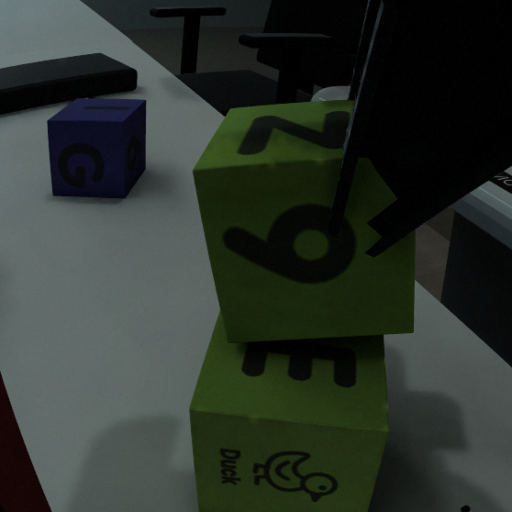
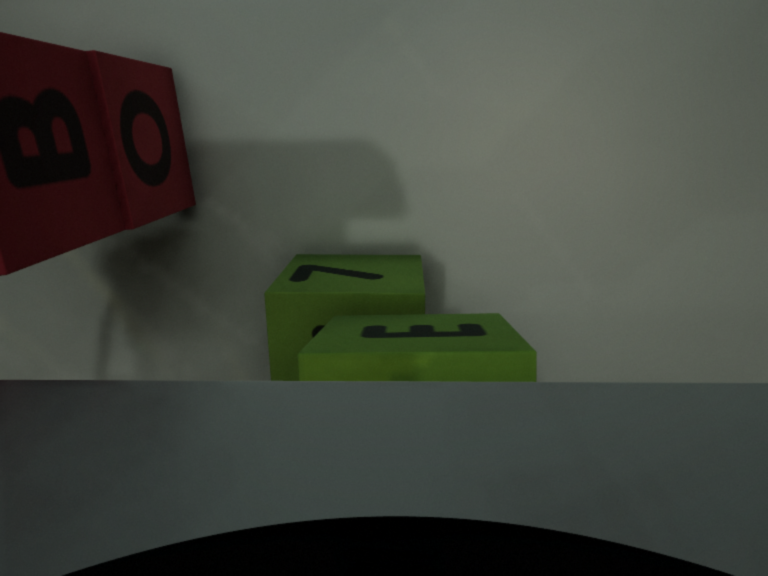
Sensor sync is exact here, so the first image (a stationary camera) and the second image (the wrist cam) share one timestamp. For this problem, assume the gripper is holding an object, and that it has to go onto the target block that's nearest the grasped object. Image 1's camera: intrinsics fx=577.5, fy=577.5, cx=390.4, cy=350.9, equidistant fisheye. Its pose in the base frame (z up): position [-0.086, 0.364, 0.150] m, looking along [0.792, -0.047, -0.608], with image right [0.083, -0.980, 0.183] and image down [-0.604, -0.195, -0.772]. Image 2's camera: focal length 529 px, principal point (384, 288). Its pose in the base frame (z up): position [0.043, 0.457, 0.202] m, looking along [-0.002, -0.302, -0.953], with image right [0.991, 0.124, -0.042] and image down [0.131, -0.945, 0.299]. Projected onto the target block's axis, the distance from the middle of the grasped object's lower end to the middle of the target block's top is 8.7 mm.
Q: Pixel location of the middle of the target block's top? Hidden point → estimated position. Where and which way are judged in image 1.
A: (296, 355)
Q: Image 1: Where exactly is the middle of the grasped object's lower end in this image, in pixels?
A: (321, 286)
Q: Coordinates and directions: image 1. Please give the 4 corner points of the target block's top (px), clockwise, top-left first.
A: (224, 294), (383, 314), (389, 432), (186, 408)
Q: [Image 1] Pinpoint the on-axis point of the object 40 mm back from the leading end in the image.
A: (310, 159)
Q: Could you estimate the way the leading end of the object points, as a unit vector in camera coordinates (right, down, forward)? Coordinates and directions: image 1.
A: [0.01, 0.77, 0.64]
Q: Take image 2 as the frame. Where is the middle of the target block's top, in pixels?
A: (346, 366)
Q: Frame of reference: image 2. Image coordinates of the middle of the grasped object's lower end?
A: (417, 394)
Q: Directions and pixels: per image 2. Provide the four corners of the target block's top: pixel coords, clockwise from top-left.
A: (263, 290), (427, 293), (422, 436), (273, 432)
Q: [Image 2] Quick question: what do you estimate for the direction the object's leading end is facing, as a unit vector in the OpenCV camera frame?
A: [0.06, -0.11, 0.99]
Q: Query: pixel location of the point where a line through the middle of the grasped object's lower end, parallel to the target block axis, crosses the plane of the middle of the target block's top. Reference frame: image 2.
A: (417, 381)
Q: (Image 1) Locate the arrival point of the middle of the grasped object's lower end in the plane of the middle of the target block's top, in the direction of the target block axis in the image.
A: (318, 310)
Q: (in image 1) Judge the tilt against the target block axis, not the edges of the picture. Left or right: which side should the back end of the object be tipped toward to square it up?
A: Right
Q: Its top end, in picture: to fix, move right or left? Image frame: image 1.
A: right
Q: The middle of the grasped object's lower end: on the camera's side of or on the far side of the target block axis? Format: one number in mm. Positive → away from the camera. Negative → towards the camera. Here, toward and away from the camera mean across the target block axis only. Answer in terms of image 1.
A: 22.5
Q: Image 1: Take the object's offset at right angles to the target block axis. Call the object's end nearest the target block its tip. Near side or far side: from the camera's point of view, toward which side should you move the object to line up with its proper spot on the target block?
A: Near side
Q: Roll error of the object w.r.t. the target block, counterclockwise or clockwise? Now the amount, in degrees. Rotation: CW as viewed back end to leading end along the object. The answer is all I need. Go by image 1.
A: Counterclockwise, 2.3 degrees
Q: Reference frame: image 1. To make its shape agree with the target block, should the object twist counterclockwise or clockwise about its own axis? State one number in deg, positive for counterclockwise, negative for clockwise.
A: -2.3
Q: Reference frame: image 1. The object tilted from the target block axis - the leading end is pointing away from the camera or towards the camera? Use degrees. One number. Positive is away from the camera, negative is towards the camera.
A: 1.3
